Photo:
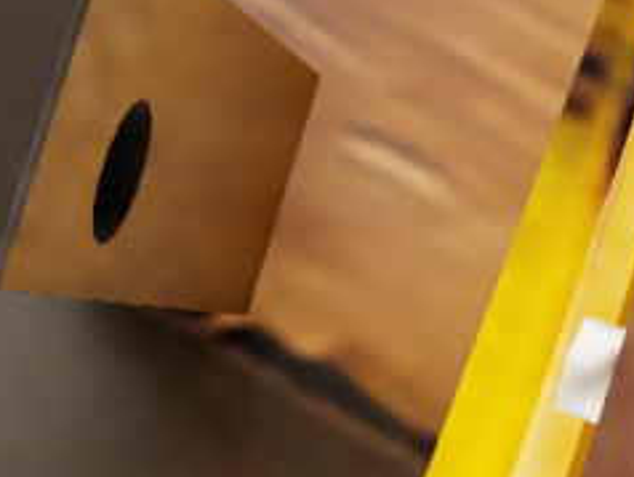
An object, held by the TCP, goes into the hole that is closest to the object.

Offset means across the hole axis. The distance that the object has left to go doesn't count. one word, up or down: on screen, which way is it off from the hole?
down
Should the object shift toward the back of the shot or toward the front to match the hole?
Toward the front
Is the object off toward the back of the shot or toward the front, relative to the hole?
Toward the back
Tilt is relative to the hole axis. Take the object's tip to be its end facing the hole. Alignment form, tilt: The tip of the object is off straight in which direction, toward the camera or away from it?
The tip is off straight by 3° toward the camera.
